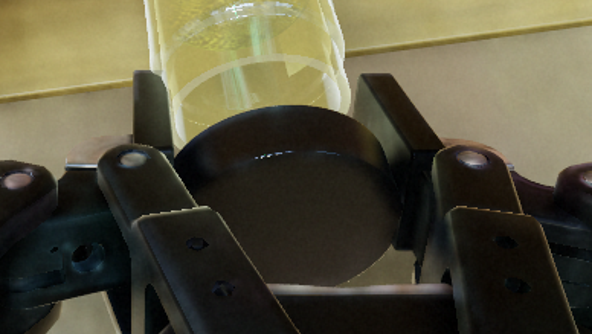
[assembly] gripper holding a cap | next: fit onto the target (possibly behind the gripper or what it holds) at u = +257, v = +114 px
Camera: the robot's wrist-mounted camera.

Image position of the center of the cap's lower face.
[274, 186]
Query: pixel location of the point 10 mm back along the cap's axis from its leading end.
[283, 226]
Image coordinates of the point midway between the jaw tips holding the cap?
[258, 111]
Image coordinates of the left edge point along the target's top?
[166, 133]
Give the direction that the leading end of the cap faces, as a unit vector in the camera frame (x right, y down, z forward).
[-0.06, -0.67, 0.74]
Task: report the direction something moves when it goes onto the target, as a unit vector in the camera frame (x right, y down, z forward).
[-0.09, -0.80, 0.60]
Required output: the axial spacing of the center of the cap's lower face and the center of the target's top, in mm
15.6
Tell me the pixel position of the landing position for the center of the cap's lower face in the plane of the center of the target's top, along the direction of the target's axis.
[260, 122]
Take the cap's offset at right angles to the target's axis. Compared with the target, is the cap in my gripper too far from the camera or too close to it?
It's too far from the camera.
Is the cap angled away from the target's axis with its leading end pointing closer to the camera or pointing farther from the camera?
farther
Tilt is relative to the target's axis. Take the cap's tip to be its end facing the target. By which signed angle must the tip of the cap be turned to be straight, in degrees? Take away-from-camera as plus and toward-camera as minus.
-11.2°
